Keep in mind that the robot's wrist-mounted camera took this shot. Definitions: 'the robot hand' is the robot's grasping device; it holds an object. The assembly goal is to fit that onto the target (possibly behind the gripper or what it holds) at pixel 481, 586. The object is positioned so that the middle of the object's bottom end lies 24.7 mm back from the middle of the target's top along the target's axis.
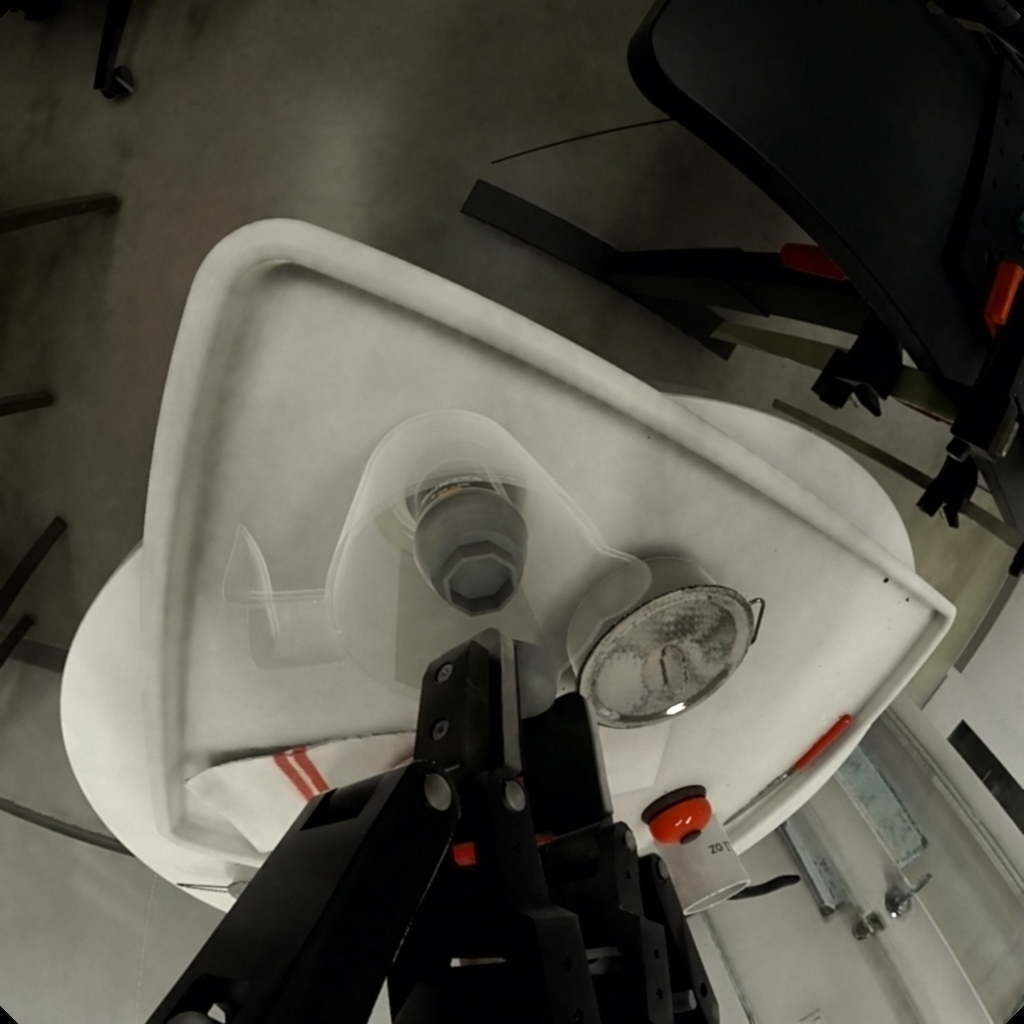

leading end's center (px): (507, 668)
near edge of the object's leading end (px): (495, 638)
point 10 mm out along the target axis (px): (486, 606)
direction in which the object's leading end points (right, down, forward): [0.11, -0.66, 0.75]
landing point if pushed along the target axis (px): (492, 612)
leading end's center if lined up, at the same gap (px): (495, 641)
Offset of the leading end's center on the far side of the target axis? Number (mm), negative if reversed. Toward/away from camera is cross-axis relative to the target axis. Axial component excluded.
11
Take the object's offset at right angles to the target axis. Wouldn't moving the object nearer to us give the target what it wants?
Yes
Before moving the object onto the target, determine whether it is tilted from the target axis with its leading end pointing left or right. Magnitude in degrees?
right, 19.5°
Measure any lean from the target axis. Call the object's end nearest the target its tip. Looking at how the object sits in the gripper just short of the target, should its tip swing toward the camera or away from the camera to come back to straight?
Its tip should swing 10.6° away from the camera.
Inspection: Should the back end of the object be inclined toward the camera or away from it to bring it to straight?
The back end should be inclined 10.6° toward the camera.
